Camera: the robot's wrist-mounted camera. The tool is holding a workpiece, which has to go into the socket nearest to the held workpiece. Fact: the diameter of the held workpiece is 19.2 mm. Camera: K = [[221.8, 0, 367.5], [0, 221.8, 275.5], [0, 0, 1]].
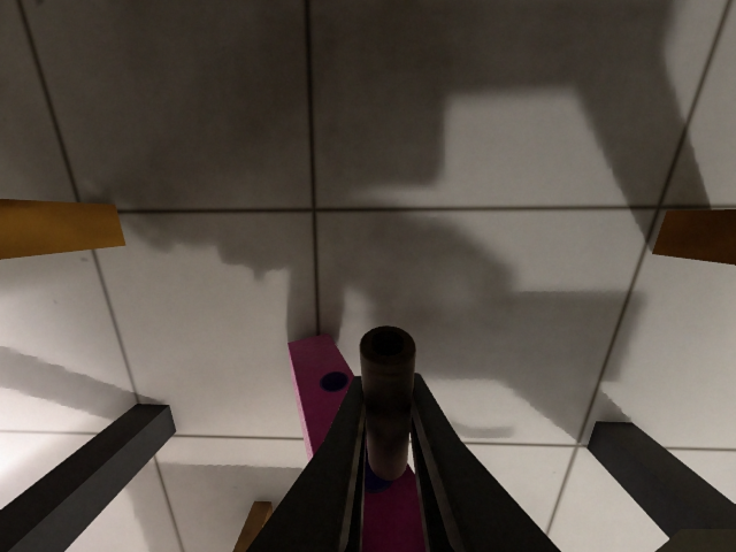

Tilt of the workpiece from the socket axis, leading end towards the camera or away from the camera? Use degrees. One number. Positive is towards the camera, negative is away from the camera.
-13
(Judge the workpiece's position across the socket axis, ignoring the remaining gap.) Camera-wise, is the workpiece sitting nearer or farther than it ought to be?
nearer
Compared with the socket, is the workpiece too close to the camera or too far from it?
Too close
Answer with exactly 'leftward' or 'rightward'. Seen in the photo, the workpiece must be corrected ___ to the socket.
leftward
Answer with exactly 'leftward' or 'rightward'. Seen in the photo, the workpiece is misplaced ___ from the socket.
rightward
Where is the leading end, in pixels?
[387, 456]
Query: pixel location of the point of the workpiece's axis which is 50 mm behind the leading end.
[387, 390]
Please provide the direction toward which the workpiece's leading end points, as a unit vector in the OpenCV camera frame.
[0.04, 0.89, 0.46]
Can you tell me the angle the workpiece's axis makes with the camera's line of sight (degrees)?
23°
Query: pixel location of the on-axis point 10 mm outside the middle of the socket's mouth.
[373, 451]
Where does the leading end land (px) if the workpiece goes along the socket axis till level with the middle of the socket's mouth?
[387, 468]
